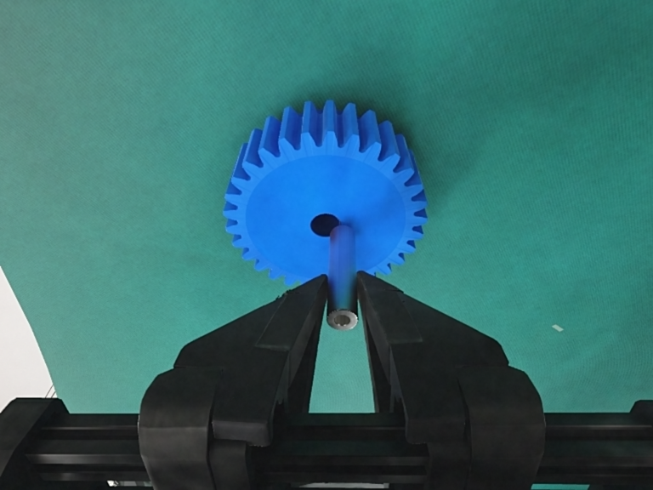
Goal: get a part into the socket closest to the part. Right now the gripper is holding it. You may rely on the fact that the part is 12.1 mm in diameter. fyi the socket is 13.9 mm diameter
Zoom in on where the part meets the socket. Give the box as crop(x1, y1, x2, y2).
crop(290, 200, 430, 340)
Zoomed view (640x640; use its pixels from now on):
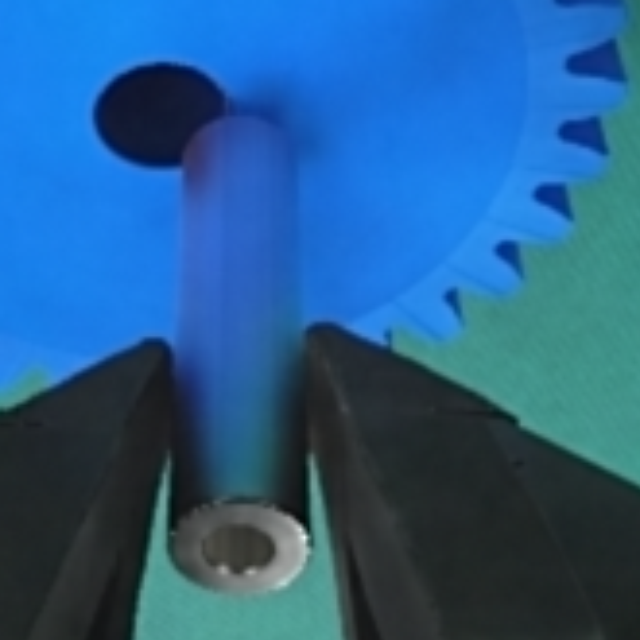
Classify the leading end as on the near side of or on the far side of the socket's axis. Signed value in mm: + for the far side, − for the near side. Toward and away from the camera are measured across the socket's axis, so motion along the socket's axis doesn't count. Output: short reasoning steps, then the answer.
Leading end at (240, 160), socket at (163, 117)
Gap along the axis ≈ 4.0 mm
Pushed straight in, it lands at (239, 135)
Its miss has a component of 19.7 px to the far side
Scale that way ≈ 7.2 px/mm
Offset = 19.7 / 7.2 = 2.7 mm
Final answer: +2.7
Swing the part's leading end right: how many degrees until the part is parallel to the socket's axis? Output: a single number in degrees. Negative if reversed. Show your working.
Leading end at (240, 160)
50 mm back along its center line: (238, 519)
If it were straight, that would be at (257, 550)
The difference has a component of 18.3 px left
At about 11.91 px/mm, that's 18.3 / 11.91 = 1.5 mm
Its rear end leans asin(1.5 / 50) = 2° that way, so its leading end points right
Final answer: -2
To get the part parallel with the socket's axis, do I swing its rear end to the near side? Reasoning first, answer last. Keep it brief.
If it were straight, the part would be seen about 41° from end-on
It's seen about 37° from end-on
Its rear end leans 41 - 37 = 4° to the near side, so its leading end points to the far side
Final answer: No
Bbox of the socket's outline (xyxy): [98, 65, 228, 166]
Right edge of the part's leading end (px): (297, 160)
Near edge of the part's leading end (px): (240, 113)
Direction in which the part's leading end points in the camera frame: [0.03, -0.62, 0.79]
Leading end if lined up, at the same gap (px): (163, 142)
